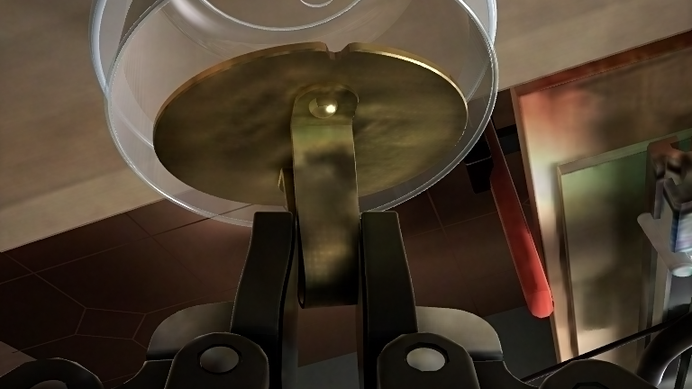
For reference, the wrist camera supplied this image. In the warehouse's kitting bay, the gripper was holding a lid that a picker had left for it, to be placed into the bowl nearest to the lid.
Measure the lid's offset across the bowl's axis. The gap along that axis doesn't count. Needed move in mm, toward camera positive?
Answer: -13.6 mm
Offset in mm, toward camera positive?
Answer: 13.6 mm
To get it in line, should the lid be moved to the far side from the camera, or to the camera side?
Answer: To the far side from the camera, 13.6 mm.
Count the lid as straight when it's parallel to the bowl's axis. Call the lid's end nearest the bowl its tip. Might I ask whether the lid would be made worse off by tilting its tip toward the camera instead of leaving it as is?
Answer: Yes
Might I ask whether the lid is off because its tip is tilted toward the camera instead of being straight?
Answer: Yes
